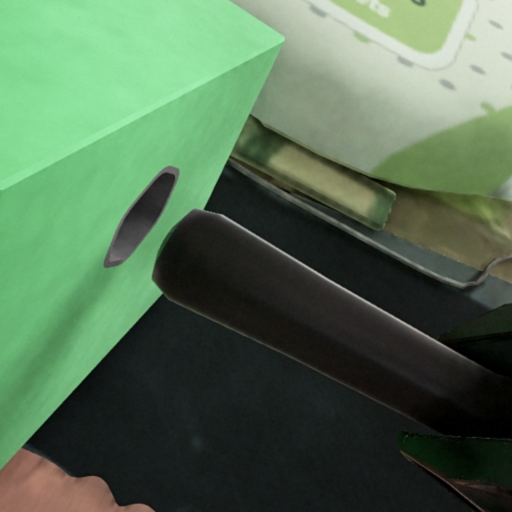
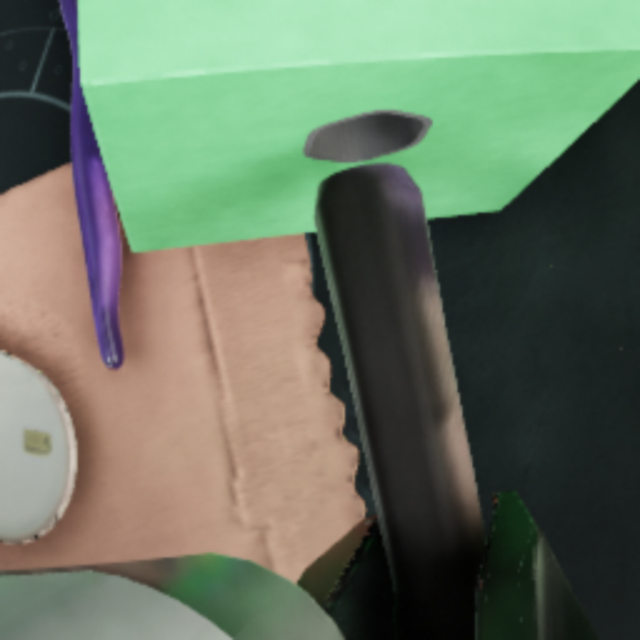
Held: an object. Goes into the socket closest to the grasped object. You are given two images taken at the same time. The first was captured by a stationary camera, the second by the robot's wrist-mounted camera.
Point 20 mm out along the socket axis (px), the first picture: (235, 270)
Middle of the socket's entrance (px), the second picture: (367, 138)
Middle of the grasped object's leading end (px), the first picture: (168, 240)
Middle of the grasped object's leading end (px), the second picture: (361, 173)
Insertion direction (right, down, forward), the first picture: [-0.84, -0.52, -0.14]

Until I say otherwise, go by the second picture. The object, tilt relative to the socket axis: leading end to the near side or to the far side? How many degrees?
Far side, 2 degrees
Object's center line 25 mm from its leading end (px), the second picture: (388, 311)

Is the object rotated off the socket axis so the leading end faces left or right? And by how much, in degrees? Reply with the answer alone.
Left, 1 degree
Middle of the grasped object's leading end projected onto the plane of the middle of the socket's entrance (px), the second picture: (354, 139)
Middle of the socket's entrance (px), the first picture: (143, 216)

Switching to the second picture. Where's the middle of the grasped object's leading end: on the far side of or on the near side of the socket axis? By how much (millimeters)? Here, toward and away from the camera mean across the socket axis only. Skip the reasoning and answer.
Near side, 0.3 mm
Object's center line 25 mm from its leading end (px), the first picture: (284, 303)
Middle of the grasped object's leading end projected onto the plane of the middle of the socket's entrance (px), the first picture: (137, 222)
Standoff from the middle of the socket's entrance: 6.6 mm

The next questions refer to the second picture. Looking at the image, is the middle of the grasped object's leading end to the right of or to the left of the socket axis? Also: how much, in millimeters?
Left, 2.2 mm

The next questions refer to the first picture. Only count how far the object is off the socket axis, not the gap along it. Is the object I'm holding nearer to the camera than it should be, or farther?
It's nearer than it should be.
